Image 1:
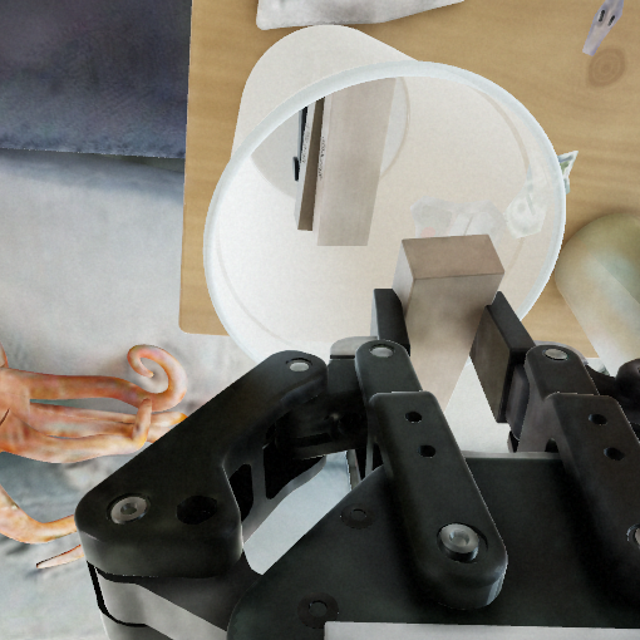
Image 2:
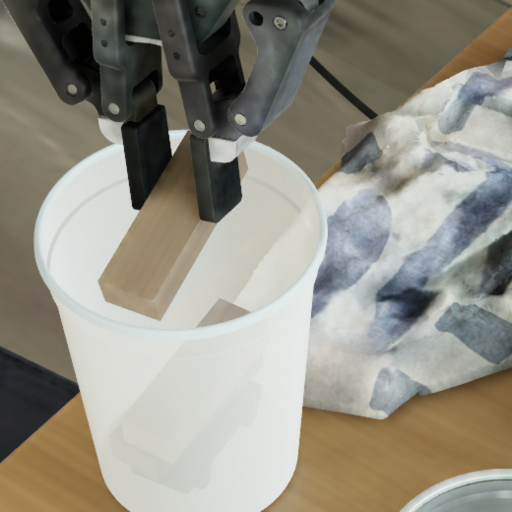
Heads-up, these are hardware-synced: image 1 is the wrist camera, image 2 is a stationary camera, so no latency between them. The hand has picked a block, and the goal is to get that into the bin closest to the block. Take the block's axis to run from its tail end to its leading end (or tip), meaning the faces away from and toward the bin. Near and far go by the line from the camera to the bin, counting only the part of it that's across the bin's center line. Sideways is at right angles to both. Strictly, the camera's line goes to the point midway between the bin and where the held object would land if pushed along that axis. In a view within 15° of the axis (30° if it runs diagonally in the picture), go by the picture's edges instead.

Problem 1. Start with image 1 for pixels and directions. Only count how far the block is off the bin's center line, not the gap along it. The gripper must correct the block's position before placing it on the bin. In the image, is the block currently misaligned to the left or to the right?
To the right

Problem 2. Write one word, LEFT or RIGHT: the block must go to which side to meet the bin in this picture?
LEFT

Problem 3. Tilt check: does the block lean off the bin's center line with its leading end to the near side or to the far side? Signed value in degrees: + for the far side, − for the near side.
-13

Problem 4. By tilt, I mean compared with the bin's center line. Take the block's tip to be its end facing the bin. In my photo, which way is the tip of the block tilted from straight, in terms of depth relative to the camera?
Toward the camera

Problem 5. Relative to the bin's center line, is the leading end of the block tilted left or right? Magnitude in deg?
right, 6 degrees

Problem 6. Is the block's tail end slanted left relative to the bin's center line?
yes

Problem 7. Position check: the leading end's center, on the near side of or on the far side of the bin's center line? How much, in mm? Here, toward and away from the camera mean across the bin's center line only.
far side, 16.8 mm

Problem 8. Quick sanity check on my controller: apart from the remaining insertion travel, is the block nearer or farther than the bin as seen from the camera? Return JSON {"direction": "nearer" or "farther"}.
{"direction": "farther"}
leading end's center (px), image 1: (420, 323)
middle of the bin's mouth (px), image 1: (390, 265)
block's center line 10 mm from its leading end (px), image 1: (427, 348)
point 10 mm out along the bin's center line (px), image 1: (398, 282)
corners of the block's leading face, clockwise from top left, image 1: (401, 237), (489, 232), (433, 383), (369, 389)
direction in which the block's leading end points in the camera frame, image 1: [-0.16, -0.81, 0.56]
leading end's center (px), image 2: (177, 234)
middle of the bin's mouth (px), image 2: (180, 227)
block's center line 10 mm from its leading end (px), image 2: (173, 220)
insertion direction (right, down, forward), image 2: [0.04, 0.73, 0.68]
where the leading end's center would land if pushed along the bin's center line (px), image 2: (179, 257)
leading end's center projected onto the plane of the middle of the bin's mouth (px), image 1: (410, 301)

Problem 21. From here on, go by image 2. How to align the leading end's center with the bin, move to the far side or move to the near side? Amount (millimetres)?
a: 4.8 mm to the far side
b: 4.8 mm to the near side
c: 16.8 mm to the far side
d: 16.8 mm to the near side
c

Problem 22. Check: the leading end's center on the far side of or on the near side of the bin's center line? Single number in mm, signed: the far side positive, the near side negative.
-16.8

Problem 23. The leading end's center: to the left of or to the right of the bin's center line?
left

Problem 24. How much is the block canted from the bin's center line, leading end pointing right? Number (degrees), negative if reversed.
+7

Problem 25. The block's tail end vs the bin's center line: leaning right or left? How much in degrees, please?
left, 7 degrees
